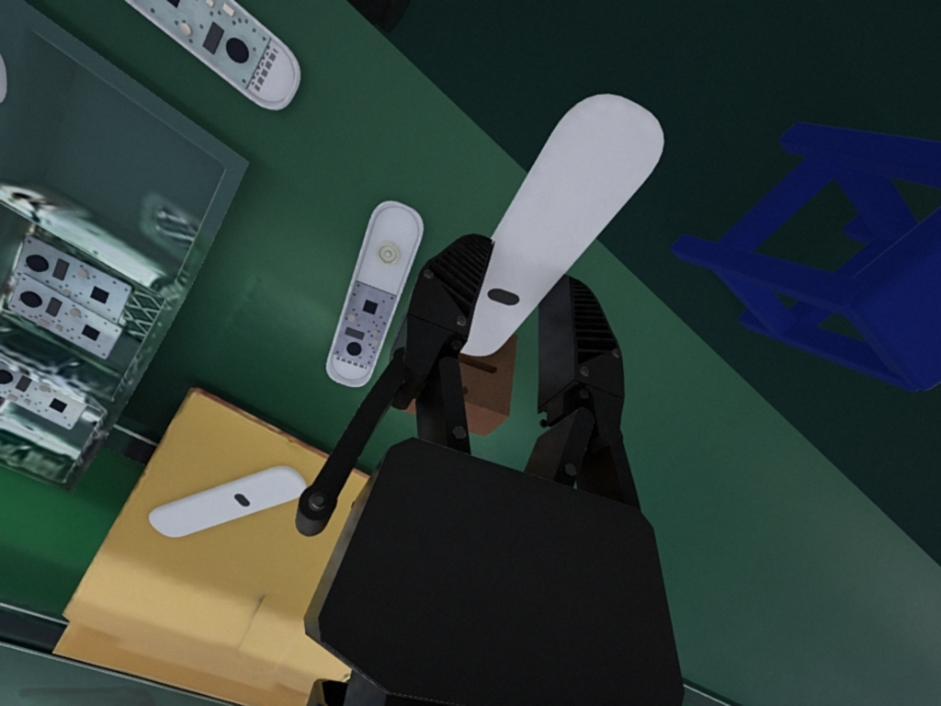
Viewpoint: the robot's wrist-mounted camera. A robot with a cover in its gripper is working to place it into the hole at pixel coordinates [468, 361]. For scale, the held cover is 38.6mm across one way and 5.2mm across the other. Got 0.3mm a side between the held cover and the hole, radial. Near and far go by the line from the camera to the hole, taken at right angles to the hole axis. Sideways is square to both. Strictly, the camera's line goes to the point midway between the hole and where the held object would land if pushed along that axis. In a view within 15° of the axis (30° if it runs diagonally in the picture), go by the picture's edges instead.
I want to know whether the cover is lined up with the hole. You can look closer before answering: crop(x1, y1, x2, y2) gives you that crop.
crop(370, 140, 650, 420)
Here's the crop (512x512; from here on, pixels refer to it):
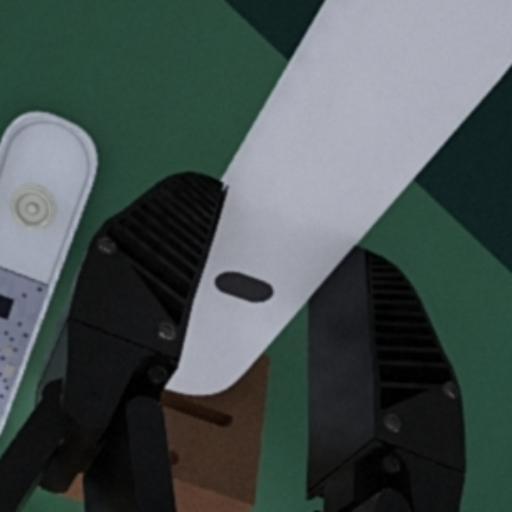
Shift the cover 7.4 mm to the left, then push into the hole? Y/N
No. That move goes the wrong way. Turn the cover 5° clockwise, as seen from its tail end. Shift the cover 7.4 mm to the right. Then guide it straight in.
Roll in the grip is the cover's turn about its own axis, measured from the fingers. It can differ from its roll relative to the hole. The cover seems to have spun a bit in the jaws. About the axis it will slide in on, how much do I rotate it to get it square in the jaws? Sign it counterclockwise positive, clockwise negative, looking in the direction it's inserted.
-6°
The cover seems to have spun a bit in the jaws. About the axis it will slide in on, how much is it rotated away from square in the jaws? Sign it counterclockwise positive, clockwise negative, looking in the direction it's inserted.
6°
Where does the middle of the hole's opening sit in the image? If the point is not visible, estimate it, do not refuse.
[180, 404]
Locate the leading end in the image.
[167, 386]
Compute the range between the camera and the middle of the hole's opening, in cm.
24.8 cm
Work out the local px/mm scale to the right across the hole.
2.9
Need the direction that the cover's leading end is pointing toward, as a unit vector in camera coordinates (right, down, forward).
[-0.38, 0.49, 0.79]
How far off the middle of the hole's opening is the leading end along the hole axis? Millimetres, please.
3.9 mm
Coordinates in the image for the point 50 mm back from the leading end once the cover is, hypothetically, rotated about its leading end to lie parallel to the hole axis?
[229, 297]
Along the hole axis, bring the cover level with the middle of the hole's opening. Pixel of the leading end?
[163, 391]
